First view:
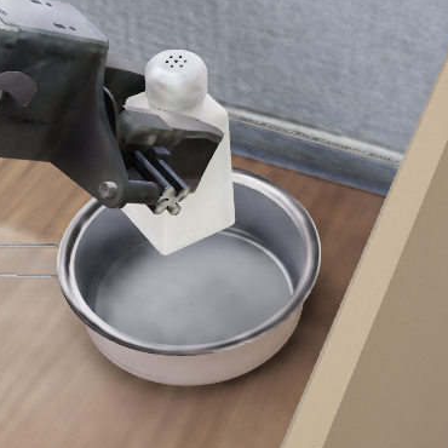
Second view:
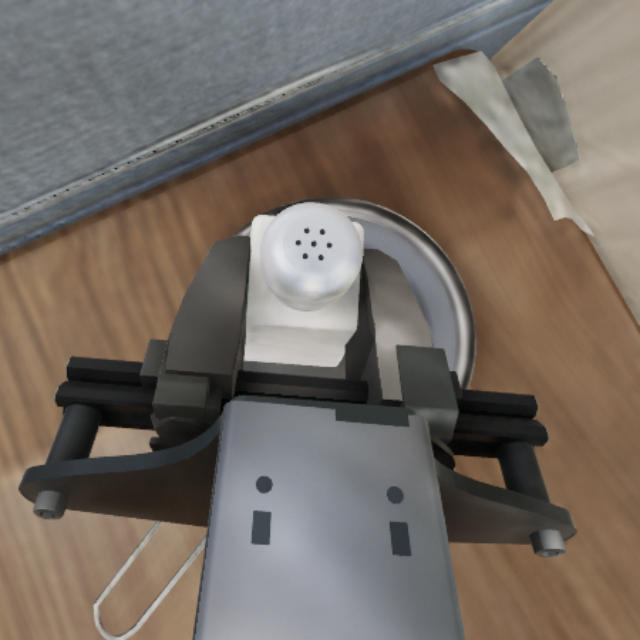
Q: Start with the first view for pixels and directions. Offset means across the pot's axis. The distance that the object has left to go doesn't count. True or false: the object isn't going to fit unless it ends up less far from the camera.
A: True
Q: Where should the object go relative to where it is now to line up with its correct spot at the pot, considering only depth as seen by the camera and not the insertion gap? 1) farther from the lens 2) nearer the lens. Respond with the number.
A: 2
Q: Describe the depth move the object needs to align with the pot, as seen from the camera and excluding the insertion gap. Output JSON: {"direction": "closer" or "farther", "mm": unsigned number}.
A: {"direction": "closer", "mm": 15.5}
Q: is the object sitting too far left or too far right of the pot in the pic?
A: too far left
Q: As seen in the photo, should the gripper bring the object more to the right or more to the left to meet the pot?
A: It should bring it more to the right.
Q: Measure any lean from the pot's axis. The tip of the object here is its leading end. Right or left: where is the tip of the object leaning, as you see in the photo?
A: left
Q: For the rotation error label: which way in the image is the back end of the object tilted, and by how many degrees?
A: Right, 4°
